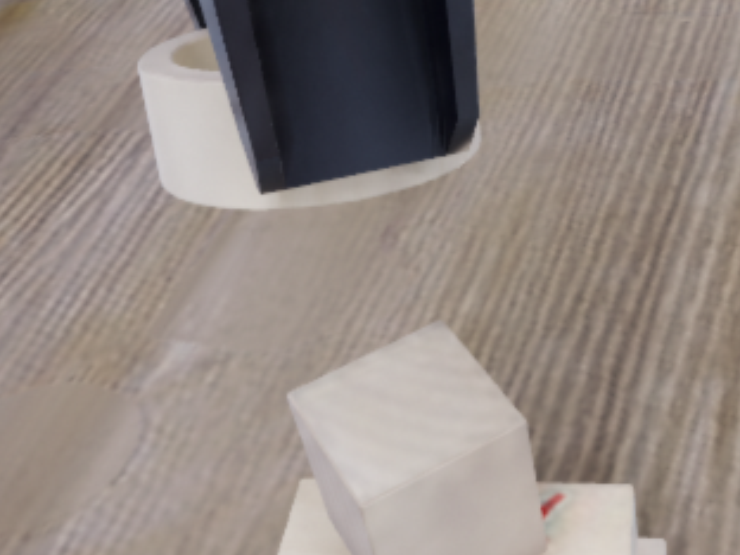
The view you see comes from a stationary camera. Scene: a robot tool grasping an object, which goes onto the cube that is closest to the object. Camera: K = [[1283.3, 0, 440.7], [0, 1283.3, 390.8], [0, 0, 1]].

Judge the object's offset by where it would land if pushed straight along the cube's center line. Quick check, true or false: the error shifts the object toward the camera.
False
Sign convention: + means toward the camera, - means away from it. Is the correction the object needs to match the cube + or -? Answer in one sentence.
The correction is +.
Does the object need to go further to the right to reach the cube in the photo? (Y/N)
Y
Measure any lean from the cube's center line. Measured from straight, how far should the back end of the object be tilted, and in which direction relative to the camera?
17°, toward the camera
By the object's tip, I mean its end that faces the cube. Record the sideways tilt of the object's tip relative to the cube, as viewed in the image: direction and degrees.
Left, 7°
